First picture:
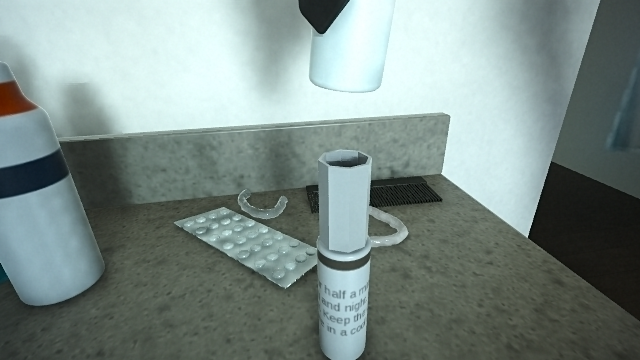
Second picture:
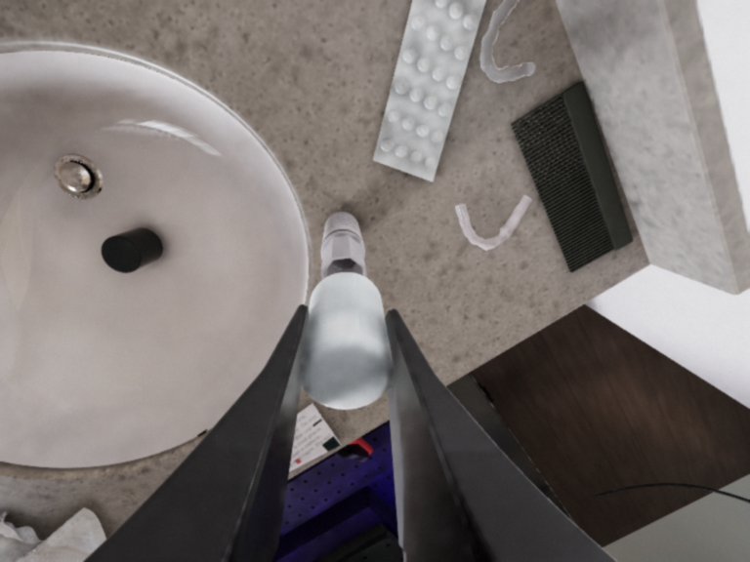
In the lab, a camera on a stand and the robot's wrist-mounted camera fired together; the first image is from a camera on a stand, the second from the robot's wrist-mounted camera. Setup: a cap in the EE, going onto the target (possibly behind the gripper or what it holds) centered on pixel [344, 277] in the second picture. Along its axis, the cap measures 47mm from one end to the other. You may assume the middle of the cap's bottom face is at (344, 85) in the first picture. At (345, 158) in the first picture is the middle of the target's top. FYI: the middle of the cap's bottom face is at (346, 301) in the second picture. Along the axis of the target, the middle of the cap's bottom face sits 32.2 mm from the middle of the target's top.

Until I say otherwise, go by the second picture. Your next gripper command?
Swing the cap's tail end 7 deg nearer to the camera, pivoting on its leading end. Move the cap 1 mm further from the camera. Then push it straight on.
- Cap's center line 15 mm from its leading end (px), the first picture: (348, 46)
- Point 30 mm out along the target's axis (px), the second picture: (345, 301)
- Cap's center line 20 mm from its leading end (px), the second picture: (346, 328)
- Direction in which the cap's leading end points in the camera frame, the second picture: [-0.08, -0.46, 0.89]
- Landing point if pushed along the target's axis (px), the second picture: (344, 276)
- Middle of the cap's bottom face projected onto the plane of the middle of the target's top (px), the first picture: (343, 157)
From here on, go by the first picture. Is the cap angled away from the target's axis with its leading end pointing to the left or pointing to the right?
Left
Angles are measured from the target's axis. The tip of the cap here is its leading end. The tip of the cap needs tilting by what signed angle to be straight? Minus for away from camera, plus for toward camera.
+3°
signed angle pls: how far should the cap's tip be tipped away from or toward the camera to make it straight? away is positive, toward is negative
-3°
